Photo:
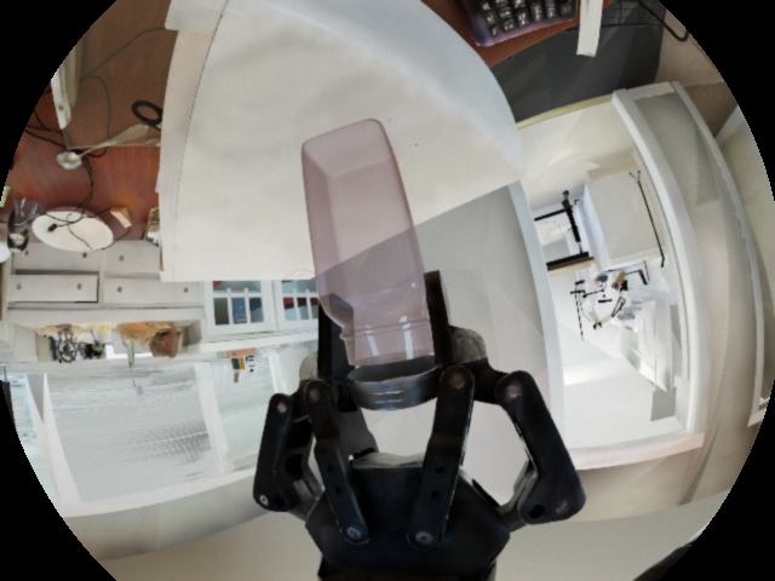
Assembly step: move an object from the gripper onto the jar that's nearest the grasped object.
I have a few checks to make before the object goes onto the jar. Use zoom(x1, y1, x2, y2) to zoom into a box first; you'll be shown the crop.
zoom(300, 300, 480, 480)
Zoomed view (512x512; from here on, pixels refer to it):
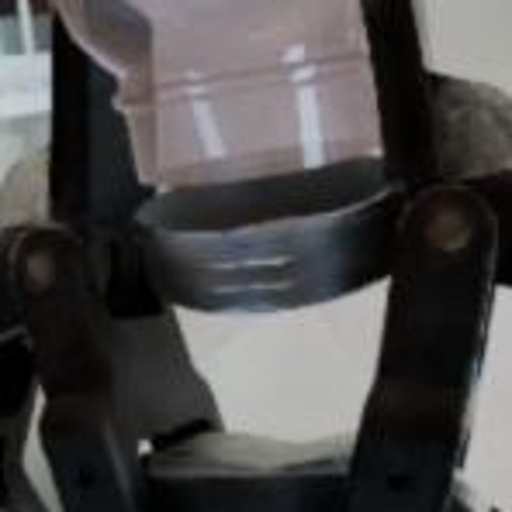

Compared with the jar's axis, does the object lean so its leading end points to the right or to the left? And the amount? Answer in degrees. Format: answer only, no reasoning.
1° left

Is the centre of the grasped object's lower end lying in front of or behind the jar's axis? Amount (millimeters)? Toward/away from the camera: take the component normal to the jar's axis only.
Unclear from this view: somewhere between 10.0 mm in front and 10.0 mm behind. I'd look again from closer, or from another side.

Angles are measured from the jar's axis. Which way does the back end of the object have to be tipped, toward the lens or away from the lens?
Toward the lens

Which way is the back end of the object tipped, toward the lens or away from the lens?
Away from the lens
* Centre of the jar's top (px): (262, 161)
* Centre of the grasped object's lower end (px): (268, 189)
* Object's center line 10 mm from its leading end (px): (279, 250)
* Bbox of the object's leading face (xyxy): [127, 153, 412, 236]
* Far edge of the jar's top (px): (261, 150)
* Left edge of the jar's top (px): (139, 180)
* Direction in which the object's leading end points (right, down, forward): [-0.17, -0.98, 0.05]
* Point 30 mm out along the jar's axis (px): (293, 346)
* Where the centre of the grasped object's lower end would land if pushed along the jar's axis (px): (264, 160)
